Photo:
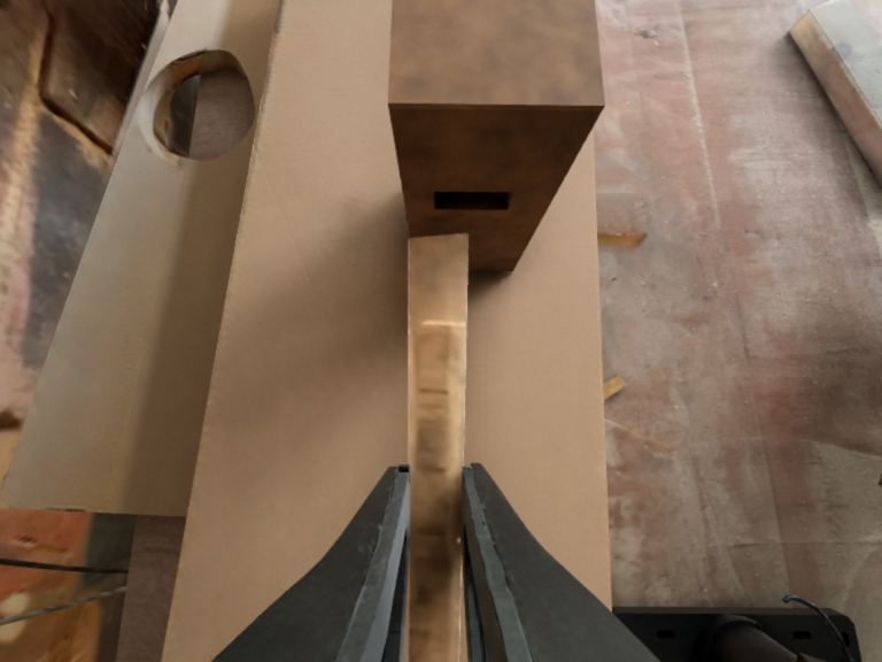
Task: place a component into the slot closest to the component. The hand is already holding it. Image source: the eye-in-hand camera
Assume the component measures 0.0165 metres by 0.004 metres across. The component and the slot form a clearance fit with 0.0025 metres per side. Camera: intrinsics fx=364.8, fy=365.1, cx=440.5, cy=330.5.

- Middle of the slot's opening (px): [472, 201]
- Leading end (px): [439, 235]
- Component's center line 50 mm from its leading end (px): [440, 419]
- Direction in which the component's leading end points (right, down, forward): [-0.01, -1.00, 0.10]
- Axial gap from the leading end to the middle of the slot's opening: 9 mm
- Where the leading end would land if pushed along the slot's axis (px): [439, 204]
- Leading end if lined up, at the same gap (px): [472, 232]
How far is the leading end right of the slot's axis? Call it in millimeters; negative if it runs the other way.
-9
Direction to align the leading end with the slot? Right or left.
Right
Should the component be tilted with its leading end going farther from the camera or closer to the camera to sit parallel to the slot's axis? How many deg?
Farther, 6 degrees
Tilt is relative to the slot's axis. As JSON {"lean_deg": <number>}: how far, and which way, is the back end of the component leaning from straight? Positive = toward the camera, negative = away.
{"lean_deg": -6}
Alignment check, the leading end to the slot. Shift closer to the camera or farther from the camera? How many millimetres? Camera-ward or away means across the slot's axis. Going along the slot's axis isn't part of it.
Closer, 1 mm
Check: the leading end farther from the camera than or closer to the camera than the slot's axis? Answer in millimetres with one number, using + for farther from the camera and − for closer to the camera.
+1
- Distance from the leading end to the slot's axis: 9 mm
